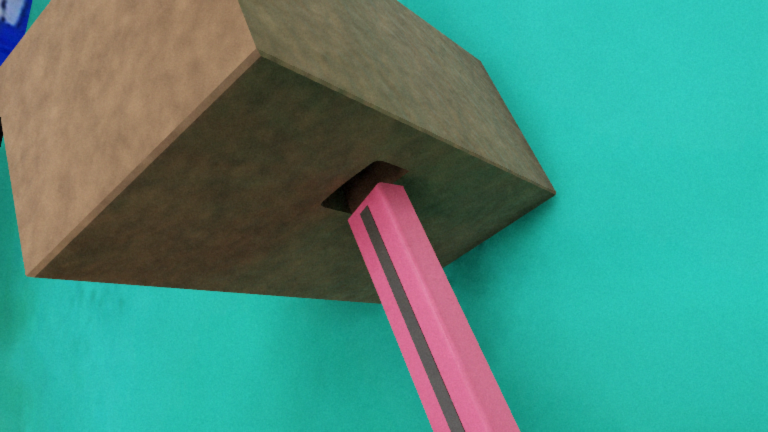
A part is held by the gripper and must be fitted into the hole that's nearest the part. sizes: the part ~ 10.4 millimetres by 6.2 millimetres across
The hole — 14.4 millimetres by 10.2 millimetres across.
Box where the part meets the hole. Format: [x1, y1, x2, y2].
[240, 130, 500, 390]
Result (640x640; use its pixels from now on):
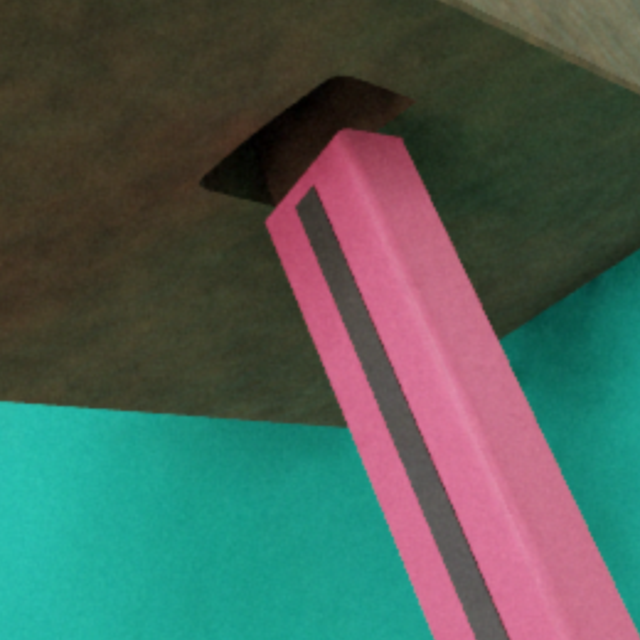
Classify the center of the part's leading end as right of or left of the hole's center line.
right
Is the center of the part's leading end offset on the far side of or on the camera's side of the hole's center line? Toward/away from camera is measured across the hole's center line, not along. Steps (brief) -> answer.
Leading end at (329, 179), hole at (304, 142)
Gap along the axis ≈ 2.7 mm
Pushed straight in, it lands at (316, 148)
Its miss has a component of 9.9 px away from the camera
Scale that way ≈ 6.39 px/mm
Offset = 9.9 / 6.39 = 1.5 mm
So: far side
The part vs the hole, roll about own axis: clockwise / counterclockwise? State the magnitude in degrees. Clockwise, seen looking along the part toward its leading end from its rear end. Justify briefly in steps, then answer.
Across its leading end, its midline runs from (291, 224) to (369, 132)
Matched to the hole, that would run from (279, 221) to (381, 135)
So it's rolled about 14° counterclockwise
So: 14° counterclockwise
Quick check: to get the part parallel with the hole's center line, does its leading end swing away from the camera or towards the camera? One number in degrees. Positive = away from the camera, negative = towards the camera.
-8
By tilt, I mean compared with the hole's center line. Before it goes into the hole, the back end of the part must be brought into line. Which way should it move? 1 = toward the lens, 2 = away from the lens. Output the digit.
2
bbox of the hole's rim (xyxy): [188, 70, 417, 207]
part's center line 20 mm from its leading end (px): (431, 412)
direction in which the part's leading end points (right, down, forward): [-0.34, -0.77, 0.54]
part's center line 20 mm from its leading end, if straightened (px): (436, 426)
